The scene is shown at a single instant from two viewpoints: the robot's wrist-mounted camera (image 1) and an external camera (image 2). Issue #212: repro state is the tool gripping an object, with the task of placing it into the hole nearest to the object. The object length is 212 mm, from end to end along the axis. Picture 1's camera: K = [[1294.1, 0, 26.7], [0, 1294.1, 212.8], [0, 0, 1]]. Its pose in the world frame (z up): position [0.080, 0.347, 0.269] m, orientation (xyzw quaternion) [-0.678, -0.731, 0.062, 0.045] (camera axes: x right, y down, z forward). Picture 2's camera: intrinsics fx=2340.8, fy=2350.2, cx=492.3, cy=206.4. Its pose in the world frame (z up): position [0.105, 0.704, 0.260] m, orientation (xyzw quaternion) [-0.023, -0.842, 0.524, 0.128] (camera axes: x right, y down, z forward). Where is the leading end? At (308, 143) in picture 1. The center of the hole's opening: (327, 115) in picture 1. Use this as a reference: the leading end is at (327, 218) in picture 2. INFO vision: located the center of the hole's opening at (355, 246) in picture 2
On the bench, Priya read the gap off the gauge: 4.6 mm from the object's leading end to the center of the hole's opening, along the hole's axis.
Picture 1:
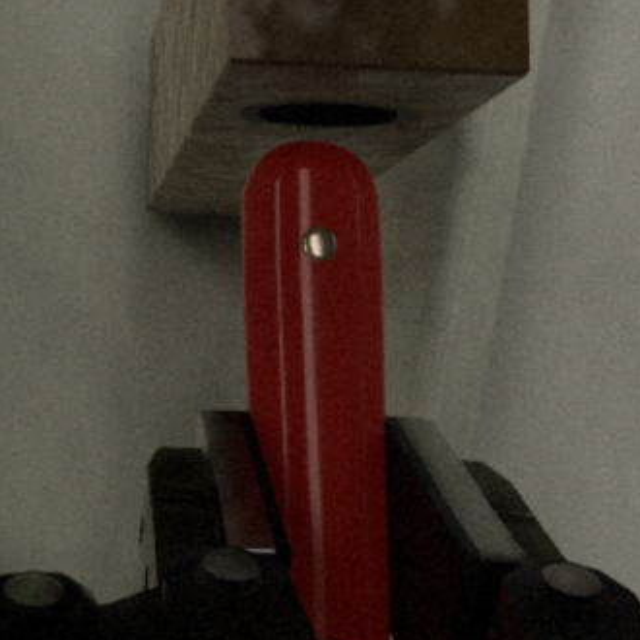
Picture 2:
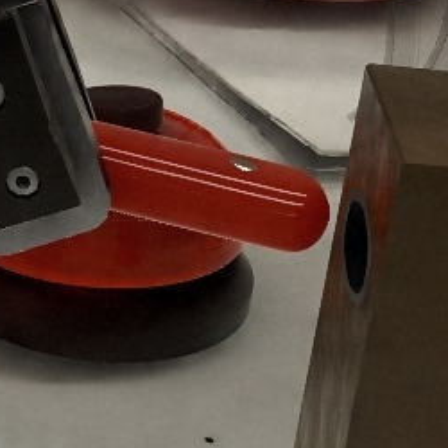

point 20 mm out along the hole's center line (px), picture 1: (325, 261)
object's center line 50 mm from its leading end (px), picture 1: (320, 529)
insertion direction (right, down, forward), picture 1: [0.05, -0.99, 0.15]
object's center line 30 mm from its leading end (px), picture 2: (143, 174)
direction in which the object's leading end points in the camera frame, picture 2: [0.91, 0.22, 0.34]
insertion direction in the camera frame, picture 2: [0.96, 0.08, 0.27]
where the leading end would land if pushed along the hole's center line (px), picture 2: (356, 220)
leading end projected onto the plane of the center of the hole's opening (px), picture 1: (308, 109)
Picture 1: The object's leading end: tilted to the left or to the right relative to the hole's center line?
left
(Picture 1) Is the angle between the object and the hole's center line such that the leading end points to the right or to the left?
left
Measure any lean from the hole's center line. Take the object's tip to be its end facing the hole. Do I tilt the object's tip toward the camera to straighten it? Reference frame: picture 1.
Yes.
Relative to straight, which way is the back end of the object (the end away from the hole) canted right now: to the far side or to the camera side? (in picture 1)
Camera side
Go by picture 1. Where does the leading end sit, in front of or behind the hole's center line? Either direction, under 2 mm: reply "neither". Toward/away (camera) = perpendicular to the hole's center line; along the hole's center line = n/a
in front
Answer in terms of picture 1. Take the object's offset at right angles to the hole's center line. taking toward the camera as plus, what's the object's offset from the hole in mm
+3.5 mm
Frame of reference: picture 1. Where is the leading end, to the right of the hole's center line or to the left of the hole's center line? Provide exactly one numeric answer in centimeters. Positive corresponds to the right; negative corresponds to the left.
-0.25
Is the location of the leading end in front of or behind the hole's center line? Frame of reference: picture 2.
behind
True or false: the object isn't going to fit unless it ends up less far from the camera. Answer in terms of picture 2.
True
